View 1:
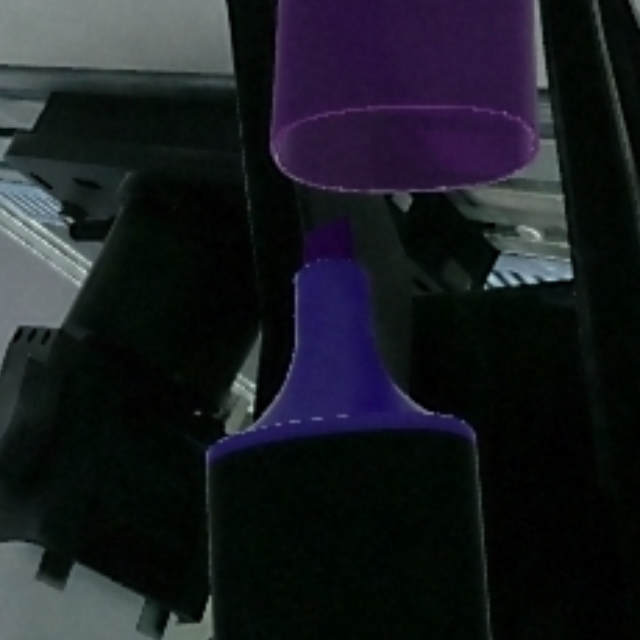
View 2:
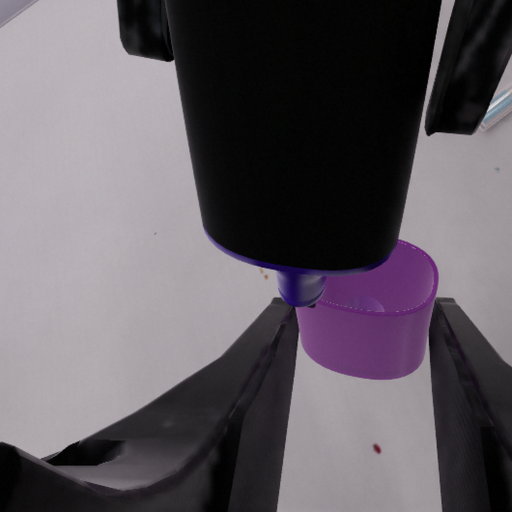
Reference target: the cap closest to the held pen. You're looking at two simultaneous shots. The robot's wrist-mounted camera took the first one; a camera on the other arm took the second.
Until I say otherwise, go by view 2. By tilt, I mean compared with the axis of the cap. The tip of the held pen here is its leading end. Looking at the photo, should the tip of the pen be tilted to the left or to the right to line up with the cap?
To the right.
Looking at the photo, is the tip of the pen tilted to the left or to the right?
To the left.
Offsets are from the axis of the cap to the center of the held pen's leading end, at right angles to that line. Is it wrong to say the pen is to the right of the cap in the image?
Yes
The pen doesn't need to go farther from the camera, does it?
Yes, it does.
